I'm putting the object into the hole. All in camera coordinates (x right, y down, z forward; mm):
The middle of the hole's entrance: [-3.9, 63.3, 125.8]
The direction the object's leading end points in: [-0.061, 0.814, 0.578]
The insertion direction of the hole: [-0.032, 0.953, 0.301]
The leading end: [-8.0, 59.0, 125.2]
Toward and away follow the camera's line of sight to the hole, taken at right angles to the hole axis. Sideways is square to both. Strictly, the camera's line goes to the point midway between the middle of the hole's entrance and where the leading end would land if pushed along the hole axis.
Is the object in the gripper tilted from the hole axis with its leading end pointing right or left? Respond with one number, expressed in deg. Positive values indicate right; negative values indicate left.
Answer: -1
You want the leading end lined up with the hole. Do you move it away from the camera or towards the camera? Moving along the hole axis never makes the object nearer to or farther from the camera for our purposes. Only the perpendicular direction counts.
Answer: towards
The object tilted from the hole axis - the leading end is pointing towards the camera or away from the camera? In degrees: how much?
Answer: 18° away
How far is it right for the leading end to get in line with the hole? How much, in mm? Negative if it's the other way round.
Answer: 4
